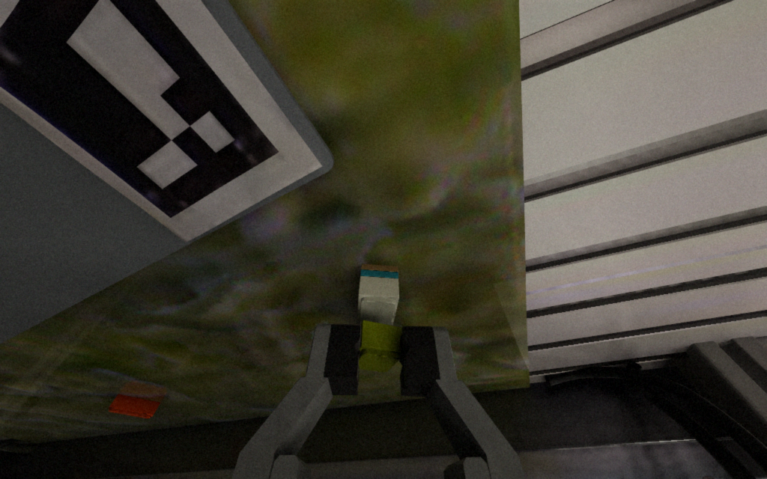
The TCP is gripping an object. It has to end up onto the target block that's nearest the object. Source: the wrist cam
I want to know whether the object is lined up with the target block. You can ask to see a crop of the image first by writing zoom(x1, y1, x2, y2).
zoom(320, 270, 430, 380)
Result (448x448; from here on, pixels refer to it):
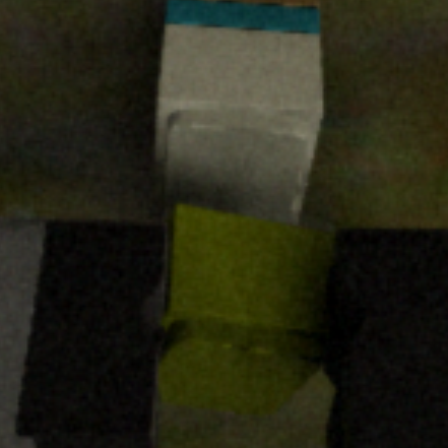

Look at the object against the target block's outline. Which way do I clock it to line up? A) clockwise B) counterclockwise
B

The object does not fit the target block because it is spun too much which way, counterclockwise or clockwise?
clockwise

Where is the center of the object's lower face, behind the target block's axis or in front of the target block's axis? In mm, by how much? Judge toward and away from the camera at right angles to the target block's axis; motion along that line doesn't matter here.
0.2 mm in front

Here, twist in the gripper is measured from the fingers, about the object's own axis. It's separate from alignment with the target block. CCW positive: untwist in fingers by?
+17°

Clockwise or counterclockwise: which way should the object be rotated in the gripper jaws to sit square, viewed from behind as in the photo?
Counterclockwise

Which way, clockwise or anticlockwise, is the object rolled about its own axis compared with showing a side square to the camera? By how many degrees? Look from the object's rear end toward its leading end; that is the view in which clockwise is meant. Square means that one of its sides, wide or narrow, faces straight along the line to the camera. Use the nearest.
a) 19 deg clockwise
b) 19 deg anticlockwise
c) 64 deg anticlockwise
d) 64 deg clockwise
a

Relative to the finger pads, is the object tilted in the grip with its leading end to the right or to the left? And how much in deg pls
0 deg

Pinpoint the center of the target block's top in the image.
(229,193)

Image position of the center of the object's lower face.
(229,256)

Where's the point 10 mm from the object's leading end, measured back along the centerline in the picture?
(227,363)

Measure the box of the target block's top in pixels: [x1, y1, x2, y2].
[157, 124, 311, 253]

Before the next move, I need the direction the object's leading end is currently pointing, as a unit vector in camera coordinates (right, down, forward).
[0.00, -0.69, 0.73]

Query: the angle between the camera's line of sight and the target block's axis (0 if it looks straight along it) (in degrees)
58

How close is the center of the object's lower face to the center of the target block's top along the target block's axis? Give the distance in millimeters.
7.0 mm

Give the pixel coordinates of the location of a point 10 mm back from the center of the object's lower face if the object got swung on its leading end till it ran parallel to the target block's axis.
(226,361)

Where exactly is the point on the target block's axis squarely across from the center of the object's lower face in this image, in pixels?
(227,257)

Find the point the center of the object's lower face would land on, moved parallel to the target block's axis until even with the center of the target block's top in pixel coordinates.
(231,192)
